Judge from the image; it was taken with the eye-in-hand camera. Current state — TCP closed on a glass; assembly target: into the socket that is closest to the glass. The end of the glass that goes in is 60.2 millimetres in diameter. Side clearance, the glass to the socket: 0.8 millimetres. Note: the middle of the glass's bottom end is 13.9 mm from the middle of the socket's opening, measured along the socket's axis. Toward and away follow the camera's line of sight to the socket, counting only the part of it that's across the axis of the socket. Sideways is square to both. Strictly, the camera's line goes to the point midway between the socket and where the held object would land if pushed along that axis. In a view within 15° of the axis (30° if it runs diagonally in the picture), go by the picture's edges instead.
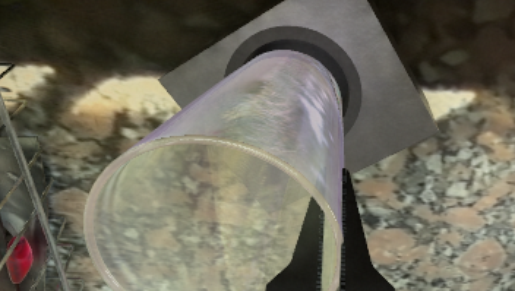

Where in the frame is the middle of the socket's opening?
[292, 94]
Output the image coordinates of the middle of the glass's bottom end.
[288, 101]
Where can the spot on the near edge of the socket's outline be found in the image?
[313, 44]
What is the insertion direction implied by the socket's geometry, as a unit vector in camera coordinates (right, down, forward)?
[0.02, -0.43, 0.90]
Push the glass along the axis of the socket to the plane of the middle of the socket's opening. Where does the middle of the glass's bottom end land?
[292, 91]
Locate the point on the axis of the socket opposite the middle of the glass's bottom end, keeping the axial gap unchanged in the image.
[288, 105]
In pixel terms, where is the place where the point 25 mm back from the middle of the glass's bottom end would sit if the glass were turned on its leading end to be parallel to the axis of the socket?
[279, 122]
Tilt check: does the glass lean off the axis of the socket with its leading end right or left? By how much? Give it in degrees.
1 degree right
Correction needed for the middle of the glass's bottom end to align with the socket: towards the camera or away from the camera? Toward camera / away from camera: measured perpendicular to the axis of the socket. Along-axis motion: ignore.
Away
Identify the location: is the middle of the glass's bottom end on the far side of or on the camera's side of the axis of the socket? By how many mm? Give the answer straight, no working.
1.8 mm to the camera's side
